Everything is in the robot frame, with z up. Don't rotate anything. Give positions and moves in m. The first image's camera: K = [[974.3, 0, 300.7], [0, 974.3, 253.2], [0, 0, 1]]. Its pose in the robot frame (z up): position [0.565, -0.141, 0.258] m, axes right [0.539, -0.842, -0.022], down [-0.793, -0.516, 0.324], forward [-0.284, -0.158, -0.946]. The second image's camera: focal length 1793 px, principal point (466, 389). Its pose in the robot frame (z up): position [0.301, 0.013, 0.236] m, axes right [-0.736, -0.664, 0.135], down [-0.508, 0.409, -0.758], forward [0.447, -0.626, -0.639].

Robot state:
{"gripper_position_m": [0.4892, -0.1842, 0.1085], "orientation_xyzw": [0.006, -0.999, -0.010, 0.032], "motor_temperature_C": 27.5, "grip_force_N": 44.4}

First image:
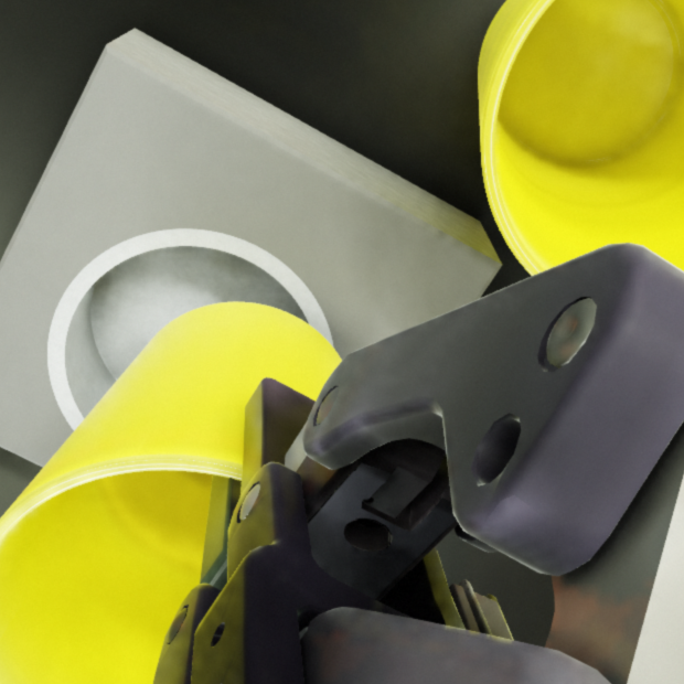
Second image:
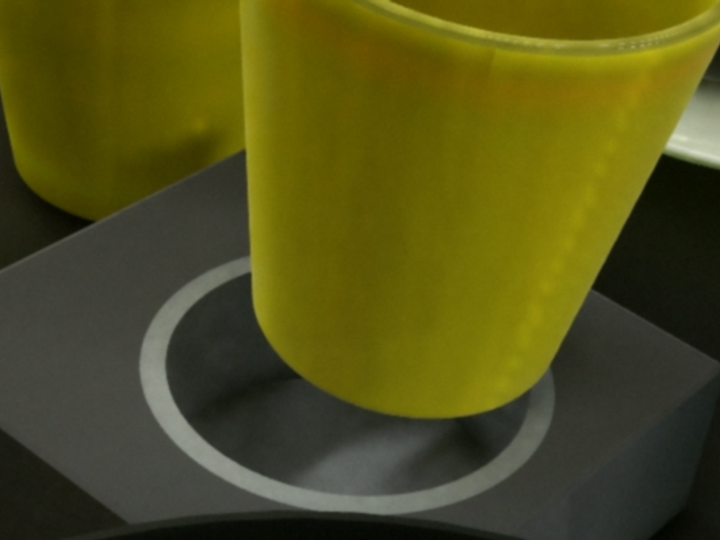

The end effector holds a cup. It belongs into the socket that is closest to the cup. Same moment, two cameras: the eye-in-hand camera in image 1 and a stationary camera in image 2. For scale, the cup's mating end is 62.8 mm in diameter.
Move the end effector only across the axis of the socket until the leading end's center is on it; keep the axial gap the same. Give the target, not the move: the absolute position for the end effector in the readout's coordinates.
[0.4878, -0.1693, 0.1085]
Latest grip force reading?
44.4 N
